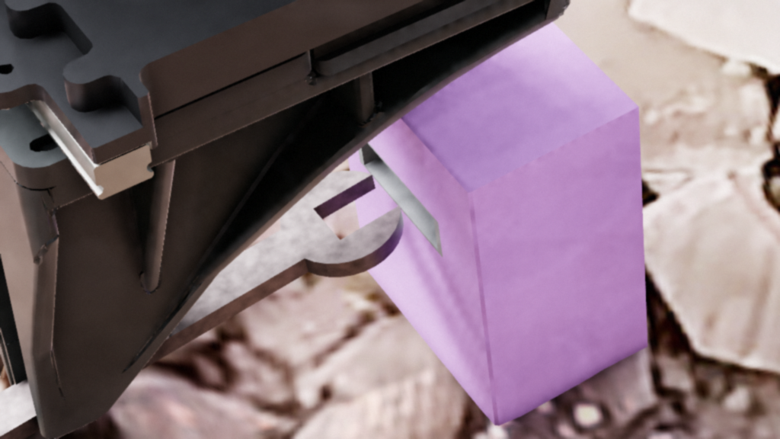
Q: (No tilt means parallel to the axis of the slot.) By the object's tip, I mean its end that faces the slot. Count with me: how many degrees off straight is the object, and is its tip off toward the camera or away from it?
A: 2 degrees, toward the camera.
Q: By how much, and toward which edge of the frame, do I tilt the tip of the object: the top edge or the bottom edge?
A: 3° toward the bottom edge
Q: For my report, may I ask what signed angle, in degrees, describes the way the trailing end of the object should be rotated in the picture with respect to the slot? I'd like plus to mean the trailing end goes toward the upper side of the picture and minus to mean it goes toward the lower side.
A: +3°
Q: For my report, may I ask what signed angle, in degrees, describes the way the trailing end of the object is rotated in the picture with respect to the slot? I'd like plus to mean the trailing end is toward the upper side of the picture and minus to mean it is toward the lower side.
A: -3°
